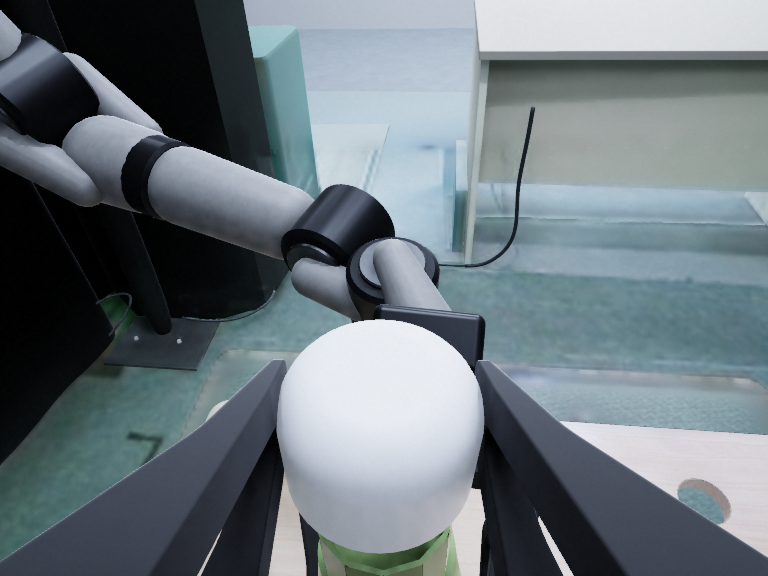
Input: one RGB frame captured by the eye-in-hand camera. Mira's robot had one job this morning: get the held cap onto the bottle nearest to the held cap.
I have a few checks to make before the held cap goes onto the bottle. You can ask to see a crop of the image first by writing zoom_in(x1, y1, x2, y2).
zoom_in(230, 276, 530, 576)
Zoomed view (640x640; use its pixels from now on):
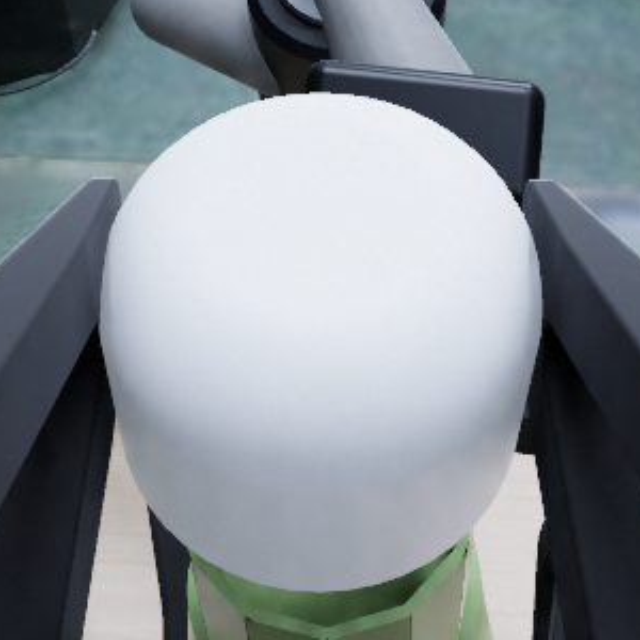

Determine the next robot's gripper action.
Swing the held cap's rear end 3.0 degrees to the left, pivoting on its bottom. Shift the held cap 2.3 mm away from the viewer. Then guide it straight on.
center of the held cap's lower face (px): (319, 388)
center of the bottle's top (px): (327, 480)
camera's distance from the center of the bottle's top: 15.2 cm
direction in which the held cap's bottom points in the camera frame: [-0.02, 0.75, 0.66]
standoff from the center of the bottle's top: 24.2 mm
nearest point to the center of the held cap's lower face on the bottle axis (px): (320, 370)
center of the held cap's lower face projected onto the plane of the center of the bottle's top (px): (327, 497)
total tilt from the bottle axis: 3.2 degrees
